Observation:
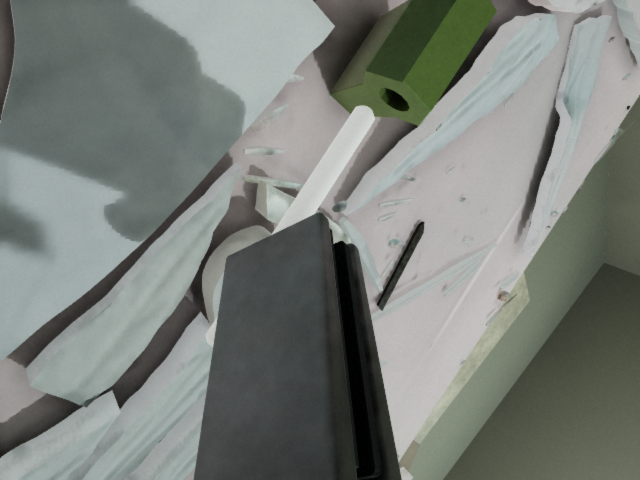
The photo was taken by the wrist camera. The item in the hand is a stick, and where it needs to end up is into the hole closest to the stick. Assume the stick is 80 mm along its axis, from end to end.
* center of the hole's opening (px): (393, 100)
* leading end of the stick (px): (367, 110)
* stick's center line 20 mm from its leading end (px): (332, 163)
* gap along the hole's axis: 7 mm
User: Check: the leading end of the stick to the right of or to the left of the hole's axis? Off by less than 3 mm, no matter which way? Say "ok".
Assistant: left
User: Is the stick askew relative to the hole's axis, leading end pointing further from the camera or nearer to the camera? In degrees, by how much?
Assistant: further, 10°
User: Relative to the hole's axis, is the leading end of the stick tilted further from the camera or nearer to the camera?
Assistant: further
